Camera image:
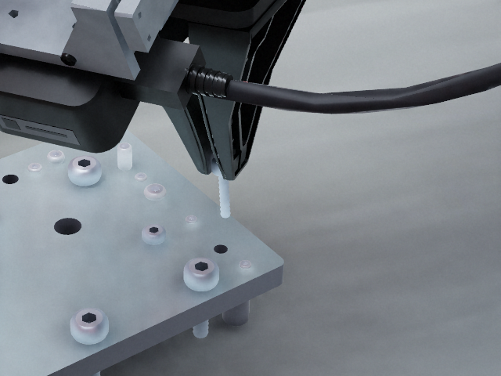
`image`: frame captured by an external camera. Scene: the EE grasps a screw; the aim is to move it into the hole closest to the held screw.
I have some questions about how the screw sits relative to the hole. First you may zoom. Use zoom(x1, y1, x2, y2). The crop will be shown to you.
zoom(160, 160, 270, 270)
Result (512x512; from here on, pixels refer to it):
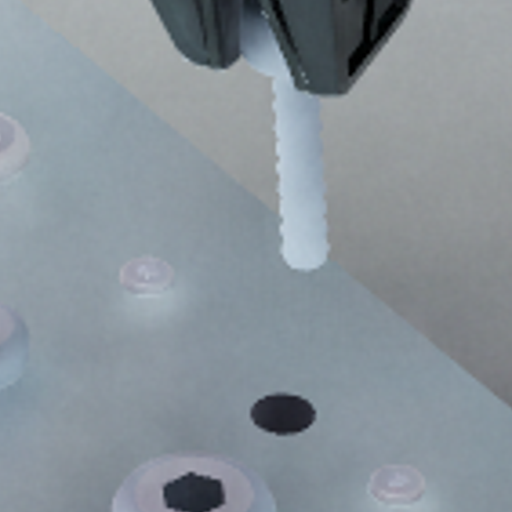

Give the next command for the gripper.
Tilt the screw's upper end 4° right, pivoting on its lower end. Shift the screw 1 mm left and 8 mm closer to the camera. Then guide it straight in.
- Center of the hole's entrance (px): (283, 414)
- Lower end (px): (305, 258)
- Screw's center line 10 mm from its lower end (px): (300, 152)
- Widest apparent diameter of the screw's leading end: 48 px
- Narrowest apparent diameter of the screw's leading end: 28 px
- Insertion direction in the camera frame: [-0.03, 0.80, 0.60]
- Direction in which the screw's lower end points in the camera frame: [0.03, 0.82, 0.57]
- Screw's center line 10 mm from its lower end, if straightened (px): (308, 154)
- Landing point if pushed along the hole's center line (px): (303, 353)
